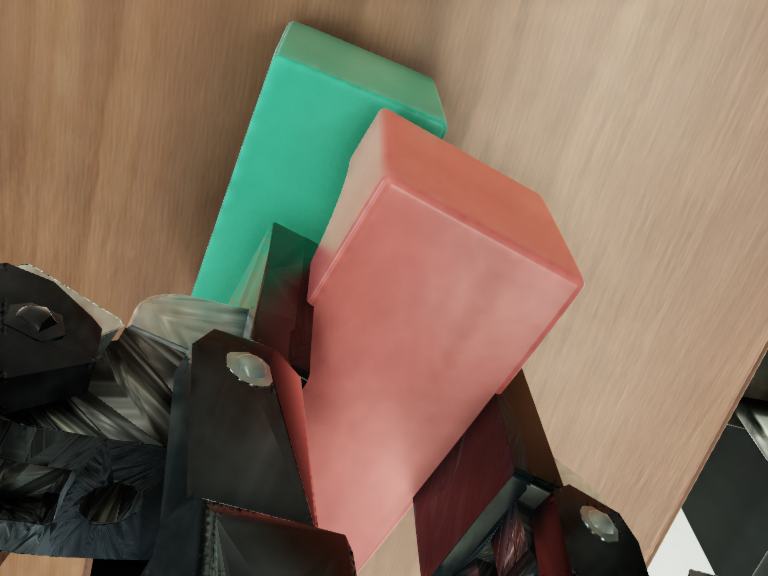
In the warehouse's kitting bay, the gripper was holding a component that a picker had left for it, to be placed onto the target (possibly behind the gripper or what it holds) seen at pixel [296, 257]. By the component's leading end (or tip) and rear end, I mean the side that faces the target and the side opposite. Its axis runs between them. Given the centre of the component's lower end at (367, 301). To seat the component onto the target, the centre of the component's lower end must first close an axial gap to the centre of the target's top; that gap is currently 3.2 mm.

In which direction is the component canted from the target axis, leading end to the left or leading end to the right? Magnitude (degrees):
0 deg
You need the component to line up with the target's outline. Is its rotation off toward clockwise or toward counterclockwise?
It's off toward clockwise.
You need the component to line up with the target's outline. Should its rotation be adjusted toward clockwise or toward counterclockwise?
It should be adjusted toward counterclockwise.
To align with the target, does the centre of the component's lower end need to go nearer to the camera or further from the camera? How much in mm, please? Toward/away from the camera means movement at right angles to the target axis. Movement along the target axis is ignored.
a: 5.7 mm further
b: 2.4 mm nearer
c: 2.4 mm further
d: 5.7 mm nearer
d
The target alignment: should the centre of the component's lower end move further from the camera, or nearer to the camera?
nearer
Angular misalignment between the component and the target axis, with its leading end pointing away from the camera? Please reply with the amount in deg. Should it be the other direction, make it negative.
0
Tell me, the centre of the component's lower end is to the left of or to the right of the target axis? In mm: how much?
11.9 mm right
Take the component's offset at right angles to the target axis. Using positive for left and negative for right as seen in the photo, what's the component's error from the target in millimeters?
-11.9 mm
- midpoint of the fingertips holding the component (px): (365, 328)
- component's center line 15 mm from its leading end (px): (367, 352)
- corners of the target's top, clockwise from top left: (270, 52), (452, 125), (317, 417), (163, 370)
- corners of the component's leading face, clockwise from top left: (381, 103), (544, 195), (355, 456), (211, 394)
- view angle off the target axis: 27 deg
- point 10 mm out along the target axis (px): (292, 286)
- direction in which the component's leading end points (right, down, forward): [-0.02, -0.48, 0.87]
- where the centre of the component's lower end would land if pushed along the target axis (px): (366, 292)
